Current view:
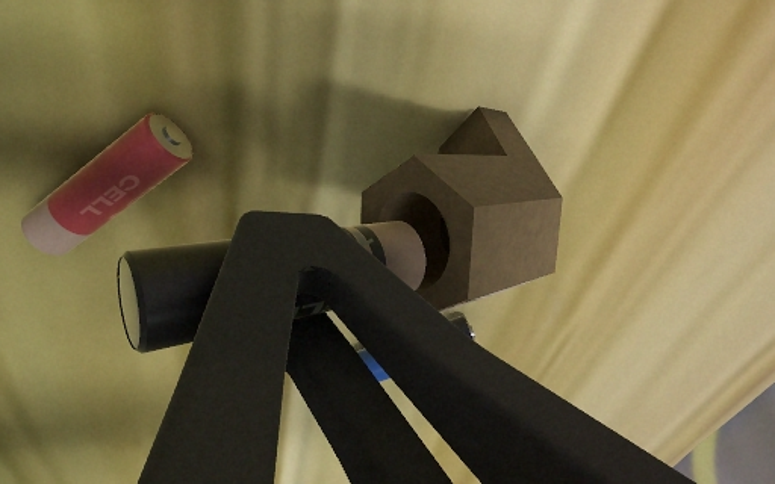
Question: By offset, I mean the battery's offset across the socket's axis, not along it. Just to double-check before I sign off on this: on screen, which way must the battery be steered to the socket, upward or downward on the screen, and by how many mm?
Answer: Upward, 2.8 mm
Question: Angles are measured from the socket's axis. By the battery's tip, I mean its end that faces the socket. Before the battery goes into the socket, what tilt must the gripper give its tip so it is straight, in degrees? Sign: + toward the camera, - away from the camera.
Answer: -7°
